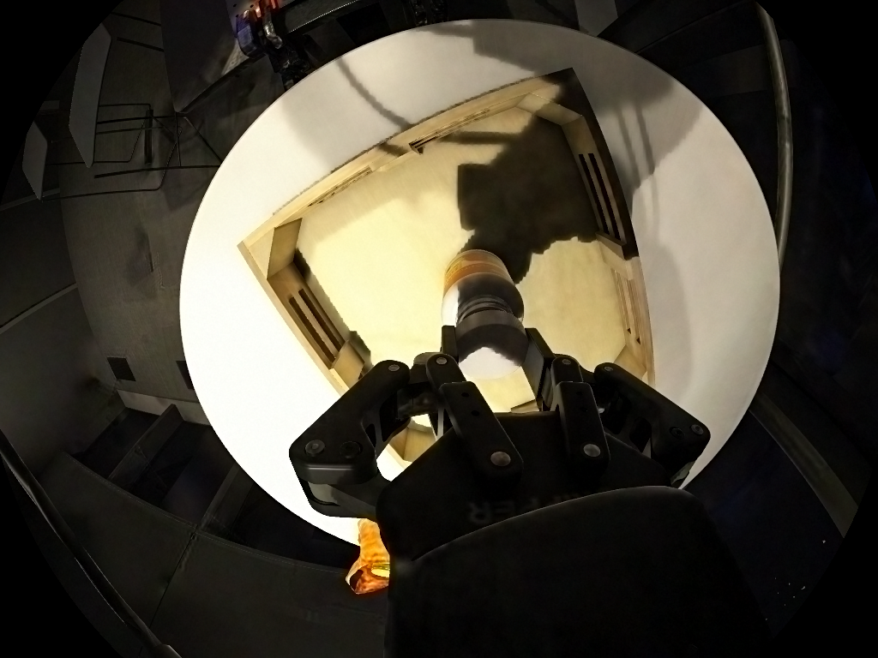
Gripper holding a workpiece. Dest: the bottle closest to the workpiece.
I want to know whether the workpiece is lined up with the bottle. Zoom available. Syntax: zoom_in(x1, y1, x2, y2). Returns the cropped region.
zoom_in(410, 270, 550, 410)
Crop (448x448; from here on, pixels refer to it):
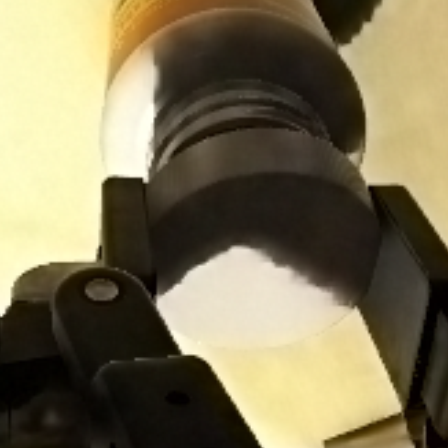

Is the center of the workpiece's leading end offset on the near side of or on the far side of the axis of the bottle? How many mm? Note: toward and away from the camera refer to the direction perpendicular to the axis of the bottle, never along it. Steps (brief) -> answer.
Leading end at x=253, y=224, bottle at x=246, y=202
Gap along the axis ≈ 17.3 mm
Pushed straight on, it lands at x=243, y=177
Its miss has a component of 24.9 px to the near side
Scale that way ≈ 4.72 px/mm
Offset = 24.9 / 4.72 = 5.3 mm
So: 5.3 mm to the near side

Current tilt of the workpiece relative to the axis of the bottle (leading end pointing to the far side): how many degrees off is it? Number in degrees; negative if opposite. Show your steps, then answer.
If it were straight, the workpiece would be seen about 31° from end-on
It's seen about 42° from end-on
Its back end leans 42 - 31 = 11° to the far side, so its leading end points to the near side
So: -11

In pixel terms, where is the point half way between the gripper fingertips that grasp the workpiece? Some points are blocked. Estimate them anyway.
x=251, y=228

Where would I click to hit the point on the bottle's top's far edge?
x=262, y=279

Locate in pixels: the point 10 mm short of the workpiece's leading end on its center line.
x=260, y=264

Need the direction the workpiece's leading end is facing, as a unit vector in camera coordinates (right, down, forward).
[0.00, -0.63, 0.78]

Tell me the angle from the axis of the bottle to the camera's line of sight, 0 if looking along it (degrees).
29
